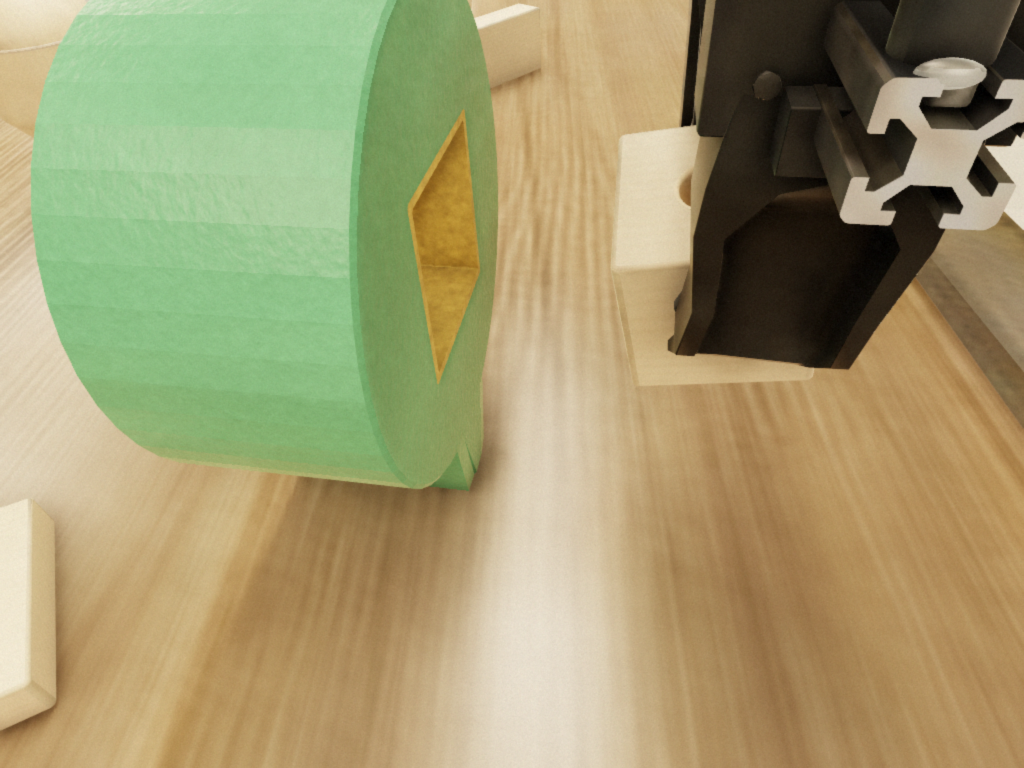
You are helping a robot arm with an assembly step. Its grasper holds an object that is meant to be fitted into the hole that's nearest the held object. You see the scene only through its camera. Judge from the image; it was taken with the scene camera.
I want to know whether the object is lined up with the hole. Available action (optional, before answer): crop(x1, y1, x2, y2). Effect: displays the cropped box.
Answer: crop(280, 10, 710, 440)
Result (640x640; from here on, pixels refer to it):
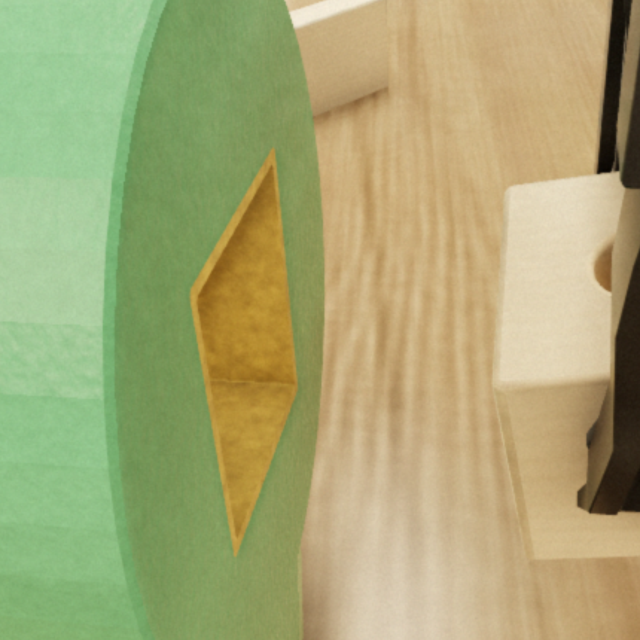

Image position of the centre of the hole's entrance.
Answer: (254, 350)

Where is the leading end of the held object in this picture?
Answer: (513, 378)

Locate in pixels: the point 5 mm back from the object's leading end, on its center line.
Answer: (557, 374)

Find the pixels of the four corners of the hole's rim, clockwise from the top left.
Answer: (272, 162), (294, 385), (236, 540), (196, 298)

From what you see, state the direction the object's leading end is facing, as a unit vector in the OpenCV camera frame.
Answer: [-0.96, 0.04, 0.27]

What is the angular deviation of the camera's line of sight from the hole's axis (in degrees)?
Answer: 75 deg

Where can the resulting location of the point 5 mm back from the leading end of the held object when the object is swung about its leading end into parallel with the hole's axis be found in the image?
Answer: (557, 380)

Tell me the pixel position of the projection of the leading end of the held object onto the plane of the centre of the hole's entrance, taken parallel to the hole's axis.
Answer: (259, 365)

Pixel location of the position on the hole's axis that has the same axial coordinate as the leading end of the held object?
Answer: (514, 363)

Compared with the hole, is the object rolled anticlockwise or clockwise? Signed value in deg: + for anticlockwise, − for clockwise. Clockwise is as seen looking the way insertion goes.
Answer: 13

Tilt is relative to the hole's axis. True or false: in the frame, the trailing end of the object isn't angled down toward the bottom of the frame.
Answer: True

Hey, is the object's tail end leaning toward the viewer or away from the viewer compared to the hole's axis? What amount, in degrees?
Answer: Toward, 5 deg

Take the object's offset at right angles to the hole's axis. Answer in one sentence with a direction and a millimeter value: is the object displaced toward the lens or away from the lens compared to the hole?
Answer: It is displaced 2 mm away from the lens.

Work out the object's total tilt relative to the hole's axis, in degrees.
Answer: 10 deg
